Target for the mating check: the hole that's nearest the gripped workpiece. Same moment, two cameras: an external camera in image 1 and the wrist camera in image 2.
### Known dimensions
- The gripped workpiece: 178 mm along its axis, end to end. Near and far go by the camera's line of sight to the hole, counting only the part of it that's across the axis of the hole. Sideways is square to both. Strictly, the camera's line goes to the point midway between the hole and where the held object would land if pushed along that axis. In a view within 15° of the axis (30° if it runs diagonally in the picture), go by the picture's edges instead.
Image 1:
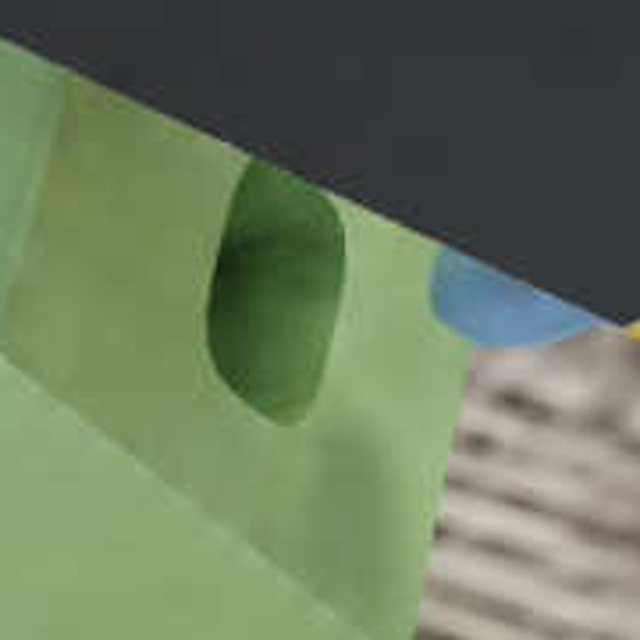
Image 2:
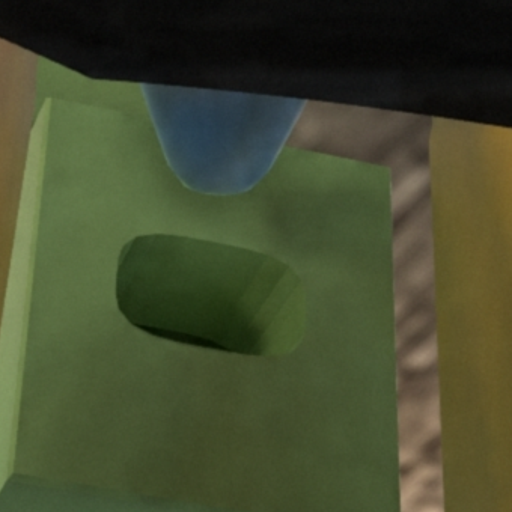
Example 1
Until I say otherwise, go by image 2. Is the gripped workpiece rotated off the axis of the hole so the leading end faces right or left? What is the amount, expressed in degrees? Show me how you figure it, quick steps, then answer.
Leading end at (216, 180)
10 mm back along its center line: (223, 93)
If it were straight, that would be at (262, 104)
The difference has a component of 38.6 px left
At about 15.11 px/mm, that's 38.6 / 15.11 = 2.6 mm
Its tail end leans asin(2.6 / 10) = 15° that way, so its leading end points right
Answer: Right, 15 degrees
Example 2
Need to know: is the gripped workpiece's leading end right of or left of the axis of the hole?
Left
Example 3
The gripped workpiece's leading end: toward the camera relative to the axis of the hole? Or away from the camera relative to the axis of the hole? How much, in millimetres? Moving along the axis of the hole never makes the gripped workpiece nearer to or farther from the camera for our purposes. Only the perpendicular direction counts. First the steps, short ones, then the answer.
Image 2: leading end at (216, 180), hole at (212, 294)
Image 1: leading end at (436, 311), hole at (277, 287)
Let g be the gap along the axis, d the offset away from image 2's camera, and s the offset to the right in image 2
s ≈ -3.9 mm
In image 2 it looks 6.6 mm out along the axis: 0.55 g + 0.84 d + 0.02 s = 6.6
In image 1 it looks 6.8 mm out along the axis: 0.78 g + 0.19 d - 0.59 s = 6.8
Solving: g = 4.6 mm, d = 5.0 mm
Answer: Away, 5.0 mm
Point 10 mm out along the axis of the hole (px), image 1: (437, 229)
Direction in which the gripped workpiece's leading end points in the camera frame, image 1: [-0.77, 0.44, 0.47]
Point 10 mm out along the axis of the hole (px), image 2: (258, 223)
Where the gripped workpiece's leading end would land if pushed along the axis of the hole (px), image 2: (197, 212)
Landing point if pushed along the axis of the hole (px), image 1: (366, 335)
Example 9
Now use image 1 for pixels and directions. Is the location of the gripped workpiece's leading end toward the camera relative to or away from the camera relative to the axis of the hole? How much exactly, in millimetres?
Away, 5.3 mm
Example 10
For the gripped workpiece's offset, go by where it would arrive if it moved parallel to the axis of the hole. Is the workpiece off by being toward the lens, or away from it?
Away from the lens, 5.3 mm.
